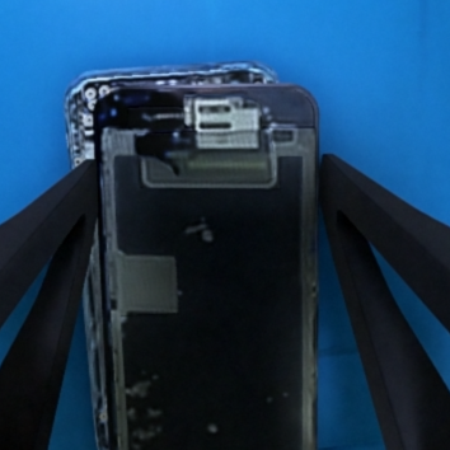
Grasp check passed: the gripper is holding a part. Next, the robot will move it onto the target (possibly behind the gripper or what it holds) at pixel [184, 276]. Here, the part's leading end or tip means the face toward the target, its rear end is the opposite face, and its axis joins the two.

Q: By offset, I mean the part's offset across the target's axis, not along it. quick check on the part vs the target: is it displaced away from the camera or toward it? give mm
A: away from the camera, 4.1 mm
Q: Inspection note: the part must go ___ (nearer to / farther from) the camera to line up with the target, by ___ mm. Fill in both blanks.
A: Nearer to, 4.1 mm
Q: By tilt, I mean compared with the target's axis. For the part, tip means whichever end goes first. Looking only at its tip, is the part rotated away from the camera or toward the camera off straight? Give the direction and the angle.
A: Away from the camera, 2°
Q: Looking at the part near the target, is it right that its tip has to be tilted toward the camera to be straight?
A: Yes
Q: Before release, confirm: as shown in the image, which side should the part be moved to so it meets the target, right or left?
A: Left
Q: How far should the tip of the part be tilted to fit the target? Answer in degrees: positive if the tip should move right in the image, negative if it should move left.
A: -8°
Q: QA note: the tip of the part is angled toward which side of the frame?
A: Right
